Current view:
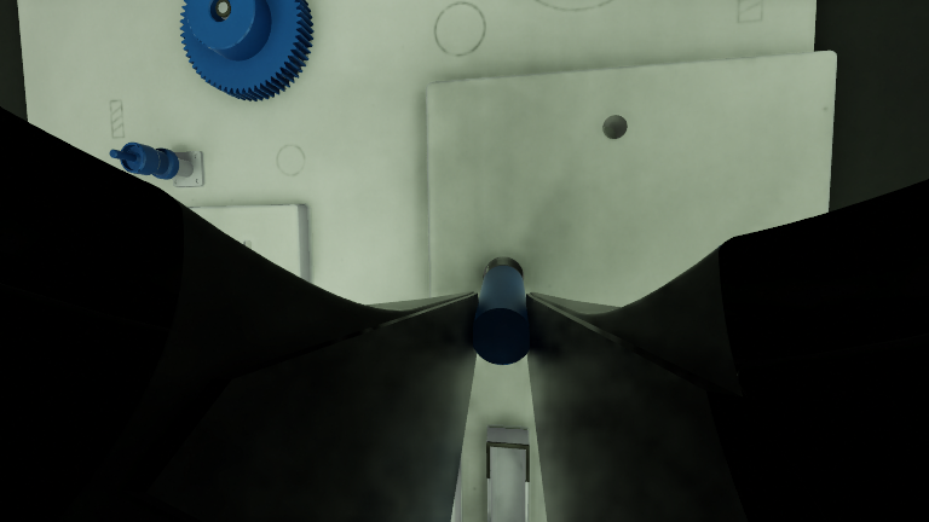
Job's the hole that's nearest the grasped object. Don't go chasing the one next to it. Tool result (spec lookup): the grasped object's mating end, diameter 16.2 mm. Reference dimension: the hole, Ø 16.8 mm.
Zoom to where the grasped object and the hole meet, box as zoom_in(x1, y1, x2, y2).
zoom_in(450, 230, 580, 360)
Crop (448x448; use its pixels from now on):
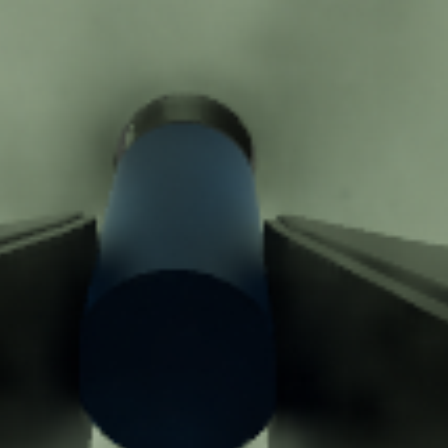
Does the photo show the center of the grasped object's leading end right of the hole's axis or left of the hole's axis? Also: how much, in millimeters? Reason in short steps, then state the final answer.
Leading end at [184, 185], hole at [184, 162]
Gap along the axis ≈ 6.2 mm
Pushed straight in, it lands at [185, 179]
Its miss has a component of 0.8 px right
Scale that way ≈ 8.31 px/mm
Offset = 0.8 / 8.31 = 0.1 mm
=> 0.1 mm right
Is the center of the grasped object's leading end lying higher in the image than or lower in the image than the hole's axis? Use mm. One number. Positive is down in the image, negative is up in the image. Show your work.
Leading end at [184, 185], hole at [184, 162]
Gap along the axis ≈ 6.2 mm
Pushed straight in, it lands at [185, 179]
Its miss has a component of 16.6 px down in the image
Scale that way ≈ 8.13 px/mm
Offset = 16.6 / 8.13 = 2.0 mm
=> 2.0
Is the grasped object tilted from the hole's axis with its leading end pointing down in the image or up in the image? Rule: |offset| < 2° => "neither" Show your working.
Leading end at [184, 185]
30 mm back along its center line: [178, 277]
If it were straight, that would be at [173, 227]
The difference has a component of 50.2 px down in the image
At about 10.78 px/mm, that's 50.2 / 10.78 = 4.7 mm
Its tail end leans asin(4.7 / 30) = 9° that way, so its leading end points up in the image
=> up
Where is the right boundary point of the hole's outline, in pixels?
[255, 163]
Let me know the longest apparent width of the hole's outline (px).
140
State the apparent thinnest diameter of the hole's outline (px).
134
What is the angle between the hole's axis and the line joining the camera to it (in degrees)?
6
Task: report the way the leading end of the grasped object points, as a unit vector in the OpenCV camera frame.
[0.13, -0.22, 0.97]
